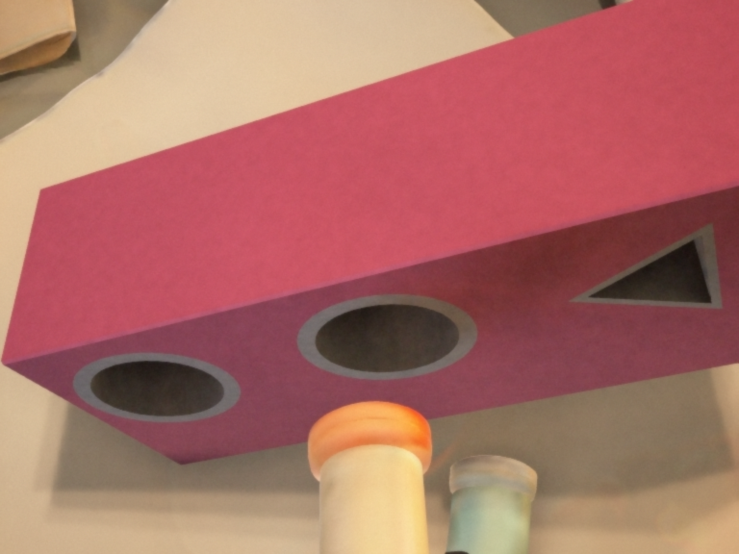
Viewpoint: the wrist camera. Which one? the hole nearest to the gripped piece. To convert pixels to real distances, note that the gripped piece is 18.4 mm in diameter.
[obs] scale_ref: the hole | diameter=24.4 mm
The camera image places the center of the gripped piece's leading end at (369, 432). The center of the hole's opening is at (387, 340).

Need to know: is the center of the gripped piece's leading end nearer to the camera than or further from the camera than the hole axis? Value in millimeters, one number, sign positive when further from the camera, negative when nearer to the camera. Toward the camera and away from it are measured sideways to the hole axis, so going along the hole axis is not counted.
-6.3
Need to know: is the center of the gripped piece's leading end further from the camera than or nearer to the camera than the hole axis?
Nearer
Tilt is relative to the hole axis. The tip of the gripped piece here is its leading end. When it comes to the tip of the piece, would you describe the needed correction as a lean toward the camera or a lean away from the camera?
Toward
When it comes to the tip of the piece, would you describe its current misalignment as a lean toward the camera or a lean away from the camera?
Away
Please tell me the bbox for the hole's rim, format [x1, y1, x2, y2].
[315, 304, 458, 372]
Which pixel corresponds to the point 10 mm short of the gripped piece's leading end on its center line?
(371, 491)
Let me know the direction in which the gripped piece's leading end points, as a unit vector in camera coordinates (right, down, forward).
[-0.03, -0.72, 0.69]
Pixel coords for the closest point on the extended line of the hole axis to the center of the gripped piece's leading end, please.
(391, 446)
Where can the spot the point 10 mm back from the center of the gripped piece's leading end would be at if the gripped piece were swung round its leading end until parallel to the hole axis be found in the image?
(371, 497)
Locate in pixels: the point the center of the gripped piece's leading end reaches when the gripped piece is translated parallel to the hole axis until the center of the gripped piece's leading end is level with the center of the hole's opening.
(366, 323)
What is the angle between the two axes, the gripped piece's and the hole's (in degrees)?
12
